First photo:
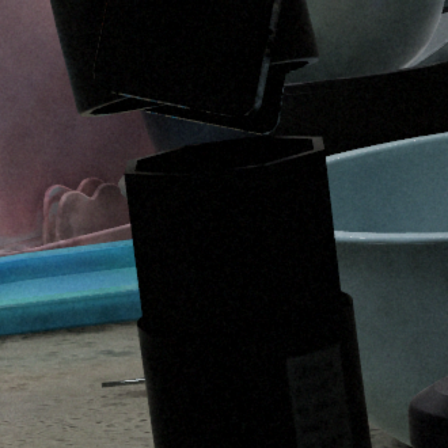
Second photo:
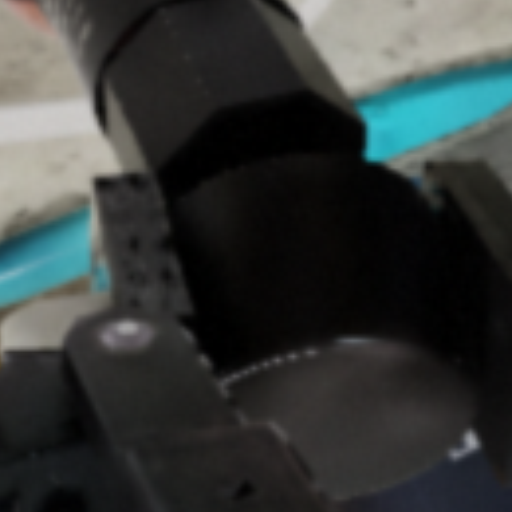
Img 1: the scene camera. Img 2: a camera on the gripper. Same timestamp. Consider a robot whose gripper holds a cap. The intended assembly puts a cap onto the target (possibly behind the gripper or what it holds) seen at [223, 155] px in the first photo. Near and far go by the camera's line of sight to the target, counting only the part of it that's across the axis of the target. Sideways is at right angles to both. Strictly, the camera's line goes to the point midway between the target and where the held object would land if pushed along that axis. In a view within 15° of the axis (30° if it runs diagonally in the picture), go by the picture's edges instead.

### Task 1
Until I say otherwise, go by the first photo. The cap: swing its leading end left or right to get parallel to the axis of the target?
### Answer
left

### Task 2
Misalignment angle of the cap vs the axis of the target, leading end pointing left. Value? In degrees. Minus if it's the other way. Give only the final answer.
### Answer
-6

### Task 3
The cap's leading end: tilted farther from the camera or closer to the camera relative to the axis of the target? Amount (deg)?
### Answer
closer, 12°

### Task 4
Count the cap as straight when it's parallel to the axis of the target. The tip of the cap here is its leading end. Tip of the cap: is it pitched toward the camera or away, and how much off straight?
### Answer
Toward, 12°

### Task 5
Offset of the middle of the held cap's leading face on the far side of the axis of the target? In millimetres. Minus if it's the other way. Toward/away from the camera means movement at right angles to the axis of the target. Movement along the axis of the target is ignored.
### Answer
0.3

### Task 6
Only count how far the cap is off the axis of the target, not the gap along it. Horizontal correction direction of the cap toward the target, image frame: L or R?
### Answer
R

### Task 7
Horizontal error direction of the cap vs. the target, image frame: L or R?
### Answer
L

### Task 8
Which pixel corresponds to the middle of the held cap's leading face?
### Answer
[198, 88]

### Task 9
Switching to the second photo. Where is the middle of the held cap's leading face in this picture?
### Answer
[285, 250]

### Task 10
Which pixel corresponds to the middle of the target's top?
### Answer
[260, 185]

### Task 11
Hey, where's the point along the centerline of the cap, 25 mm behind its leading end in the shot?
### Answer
[322, 428]

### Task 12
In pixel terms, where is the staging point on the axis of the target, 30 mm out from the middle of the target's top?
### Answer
[357, 361]

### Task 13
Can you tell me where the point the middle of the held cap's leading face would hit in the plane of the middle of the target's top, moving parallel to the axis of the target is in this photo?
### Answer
[257, 199]

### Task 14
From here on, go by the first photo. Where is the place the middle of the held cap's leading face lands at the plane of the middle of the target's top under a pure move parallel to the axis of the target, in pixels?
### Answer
[207, 156]

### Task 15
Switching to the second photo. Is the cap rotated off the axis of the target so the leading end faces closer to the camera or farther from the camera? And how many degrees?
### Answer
closer, 1°
